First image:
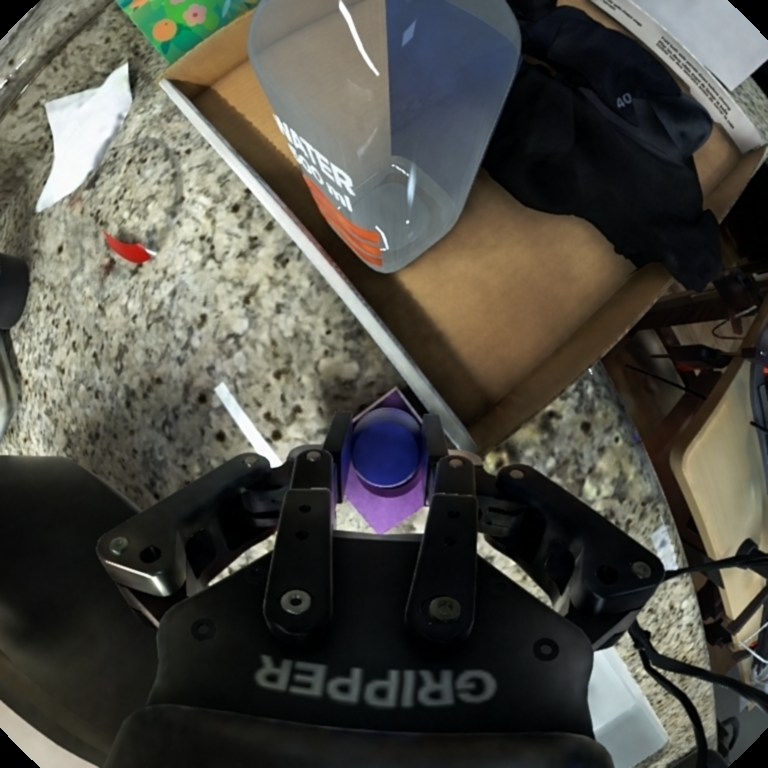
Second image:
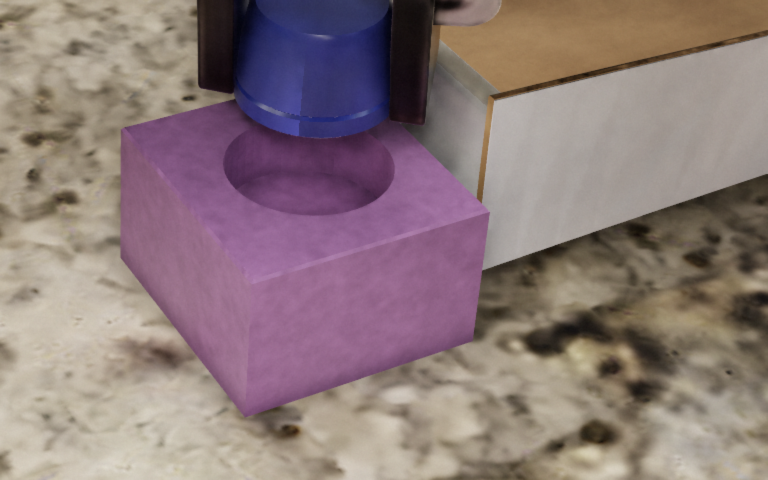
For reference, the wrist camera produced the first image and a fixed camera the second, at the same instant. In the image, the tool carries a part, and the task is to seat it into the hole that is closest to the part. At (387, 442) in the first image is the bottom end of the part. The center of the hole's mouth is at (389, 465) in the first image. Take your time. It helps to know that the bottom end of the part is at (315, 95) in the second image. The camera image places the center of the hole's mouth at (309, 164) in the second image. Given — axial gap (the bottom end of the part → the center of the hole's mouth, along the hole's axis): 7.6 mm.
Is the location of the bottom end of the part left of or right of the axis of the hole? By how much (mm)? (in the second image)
Right, 0.3 mm
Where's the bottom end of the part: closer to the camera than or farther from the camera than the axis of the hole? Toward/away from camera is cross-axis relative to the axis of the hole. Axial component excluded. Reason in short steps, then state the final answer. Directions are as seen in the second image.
The second image: leading end at (315, 95), hole at (309, 164)
The first image: leading end at (387, 442), hole at (389, 465)
Let g be the gap along the axis, d the offset away from the second image's camera, and s the offset to the right in the second image
s ≈ 0.3 mm
In the second image it looks 13.4 mm out along the axis: 0.82 g + 0.57 d = 13.4
In the first image it looks -9.9 mm out along the axis: 0.27 g - 0.95 d - 0.17 s = -9.9
Solving: g = 7.6 mm, d = 12.5 mm
Answer: Farther
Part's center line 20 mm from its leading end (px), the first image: (385, 454)
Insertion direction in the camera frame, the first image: [0.04, -0.05, 1.00]
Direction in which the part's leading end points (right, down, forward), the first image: [0.04, -0.06, 1.00]
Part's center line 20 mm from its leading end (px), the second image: (321, 6)
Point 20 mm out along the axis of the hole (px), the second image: (315, 76)
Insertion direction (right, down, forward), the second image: [-0.08, 0.80, 0.60]
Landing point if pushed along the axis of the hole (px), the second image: (313, 128)
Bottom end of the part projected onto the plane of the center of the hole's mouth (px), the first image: (387, 439)
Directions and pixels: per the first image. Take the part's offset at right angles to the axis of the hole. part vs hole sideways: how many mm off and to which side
0.9 mm, left
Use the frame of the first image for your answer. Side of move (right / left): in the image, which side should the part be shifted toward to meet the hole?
Right
